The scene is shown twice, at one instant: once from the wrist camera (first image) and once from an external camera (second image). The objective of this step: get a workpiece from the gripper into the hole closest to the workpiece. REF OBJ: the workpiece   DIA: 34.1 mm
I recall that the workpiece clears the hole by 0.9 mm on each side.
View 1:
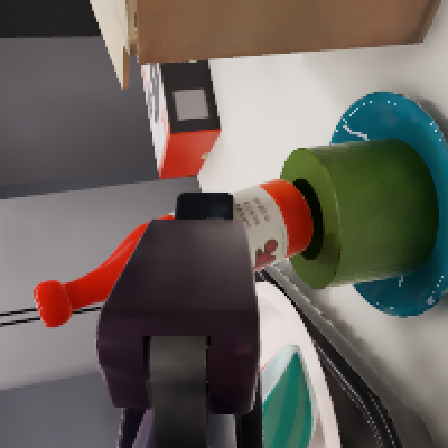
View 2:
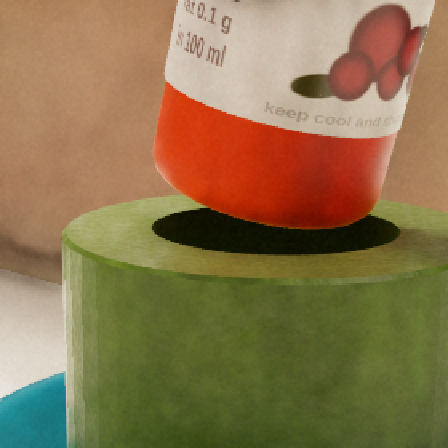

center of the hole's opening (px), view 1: (304, 219)
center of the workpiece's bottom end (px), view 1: (291, 214)
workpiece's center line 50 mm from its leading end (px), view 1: (188, 252)
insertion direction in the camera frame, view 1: [0.98, -0.14, 0.17]
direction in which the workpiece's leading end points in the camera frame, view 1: [0.89, -0.32, 0.33]
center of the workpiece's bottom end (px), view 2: (261, 191)
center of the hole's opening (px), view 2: (275, 226)
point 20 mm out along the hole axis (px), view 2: (278, 87)
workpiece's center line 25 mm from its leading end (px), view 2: (299, 24)
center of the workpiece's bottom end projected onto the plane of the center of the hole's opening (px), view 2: (260, 222)
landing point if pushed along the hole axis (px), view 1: (301, 212)
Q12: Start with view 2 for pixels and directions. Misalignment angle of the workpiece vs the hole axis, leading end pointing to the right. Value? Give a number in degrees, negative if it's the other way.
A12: -12
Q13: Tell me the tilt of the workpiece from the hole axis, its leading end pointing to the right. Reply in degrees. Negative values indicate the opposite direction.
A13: -12
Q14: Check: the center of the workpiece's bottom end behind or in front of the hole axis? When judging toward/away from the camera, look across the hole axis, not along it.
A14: behind
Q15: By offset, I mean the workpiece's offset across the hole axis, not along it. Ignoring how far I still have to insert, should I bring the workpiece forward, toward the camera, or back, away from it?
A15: I should bring it forward.
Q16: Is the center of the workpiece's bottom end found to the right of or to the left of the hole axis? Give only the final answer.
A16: left
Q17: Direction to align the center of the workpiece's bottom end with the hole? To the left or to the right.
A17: right
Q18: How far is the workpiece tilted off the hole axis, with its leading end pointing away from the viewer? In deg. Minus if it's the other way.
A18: 9
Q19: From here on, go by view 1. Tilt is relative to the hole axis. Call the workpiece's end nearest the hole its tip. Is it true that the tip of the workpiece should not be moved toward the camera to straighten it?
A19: No
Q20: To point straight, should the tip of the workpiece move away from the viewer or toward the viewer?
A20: toward
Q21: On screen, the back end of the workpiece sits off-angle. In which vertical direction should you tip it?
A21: Up
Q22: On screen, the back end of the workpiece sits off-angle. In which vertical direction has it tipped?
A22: Down
